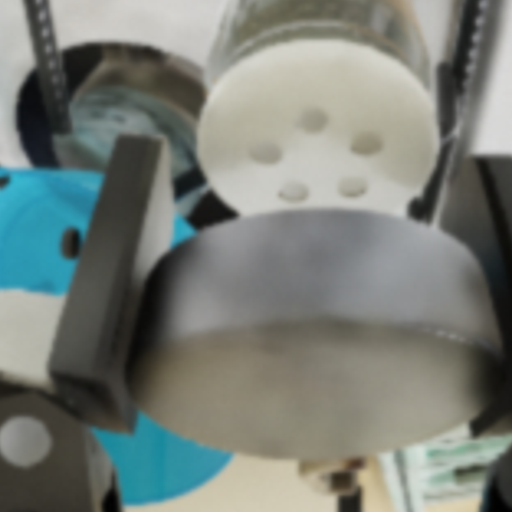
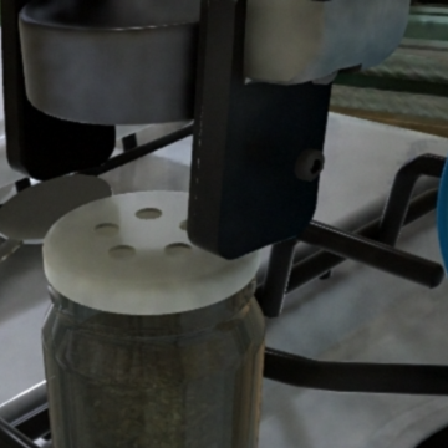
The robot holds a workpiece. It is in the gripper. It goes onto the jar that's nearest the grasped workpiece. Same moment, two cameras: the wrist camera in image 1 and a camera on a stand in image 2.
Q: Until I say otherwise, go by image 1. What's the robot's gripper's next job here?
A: Move the workpiece 2.3 mm toward the camera. Then guide it straight on.
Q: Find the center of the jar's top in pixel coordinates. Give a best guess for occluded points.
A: (318, 161)
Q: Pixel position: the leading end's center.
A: (314, 314)
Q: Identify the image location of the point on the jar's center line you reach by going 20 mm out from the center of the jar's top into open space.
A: (318, 260)
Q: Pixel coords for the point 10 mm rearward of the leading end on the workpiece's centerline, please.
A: (315, 381)
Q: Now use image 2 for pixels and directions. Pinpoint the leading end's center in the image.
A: (156, 81)
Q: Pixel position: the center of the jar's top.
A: (149, 233)
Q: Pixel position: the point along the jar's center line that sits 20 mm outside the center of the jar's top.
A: (146, 127)
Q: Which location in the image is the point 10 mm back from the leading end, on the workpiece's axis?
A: (155, 19)
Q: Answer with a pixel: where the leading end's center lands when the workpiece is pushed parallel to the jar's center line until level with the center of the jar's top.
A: (159, 229)
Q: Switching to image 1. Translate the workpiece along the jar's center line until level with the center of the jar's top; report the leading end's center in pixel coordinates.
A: (315, 171)
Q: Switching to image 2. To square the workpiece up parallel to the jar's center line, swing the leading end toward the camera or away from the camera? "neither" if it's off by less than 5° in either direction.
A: neither
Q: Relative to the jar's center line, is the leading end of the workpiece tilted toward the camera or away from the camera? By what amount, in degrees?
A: toward, 1°
